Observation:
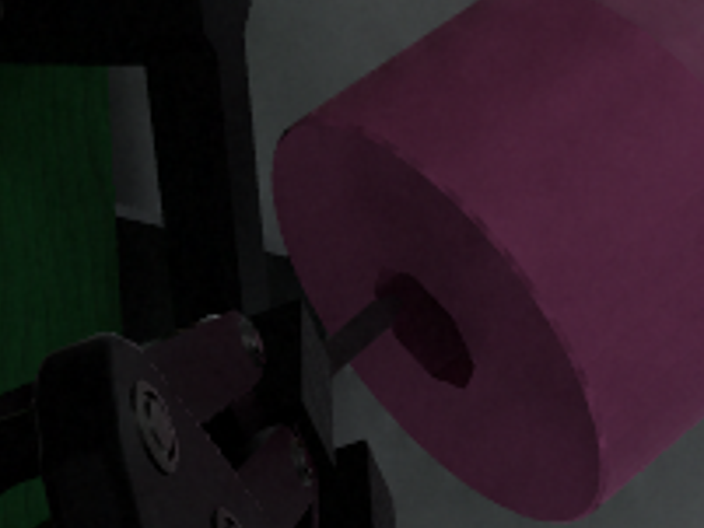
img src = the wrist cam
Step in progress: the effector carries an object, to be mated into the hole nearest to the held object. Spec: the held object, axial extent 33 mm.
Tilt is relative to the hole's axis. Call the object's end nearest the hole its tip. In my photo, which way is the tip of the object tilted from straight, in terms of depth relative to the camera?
Away from the camera
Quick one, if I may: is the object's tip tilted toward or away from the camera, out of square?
Away
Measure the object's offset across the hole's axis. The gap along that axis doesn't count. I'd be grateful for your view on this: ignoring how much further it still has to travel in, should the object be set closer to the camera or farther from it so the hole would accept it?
farther
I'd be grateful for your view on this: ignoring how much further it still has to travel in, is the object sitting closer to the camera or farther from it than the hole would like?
closer
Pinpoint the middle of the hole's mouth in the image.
(422, 327)
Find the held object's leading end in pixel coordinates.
(398, 298)
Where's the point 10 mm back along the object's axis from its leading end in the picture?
(337, 351)
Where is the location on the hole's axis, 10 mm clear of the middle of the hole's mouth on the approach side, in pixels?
(356, 377)
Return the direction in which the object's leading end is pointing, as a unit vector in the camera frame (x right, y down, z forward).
[0.69, -0.54, 0.48]
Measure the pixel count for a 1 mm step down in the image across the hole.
8.9
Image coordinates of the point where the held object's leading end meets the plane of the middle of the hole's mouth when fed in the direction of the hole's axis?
(421, 281)
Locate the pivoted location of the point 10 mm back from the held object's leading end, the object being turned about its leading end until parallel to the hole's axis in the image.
(328, 350)
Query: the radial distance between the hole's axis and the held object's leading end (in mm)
9 mm
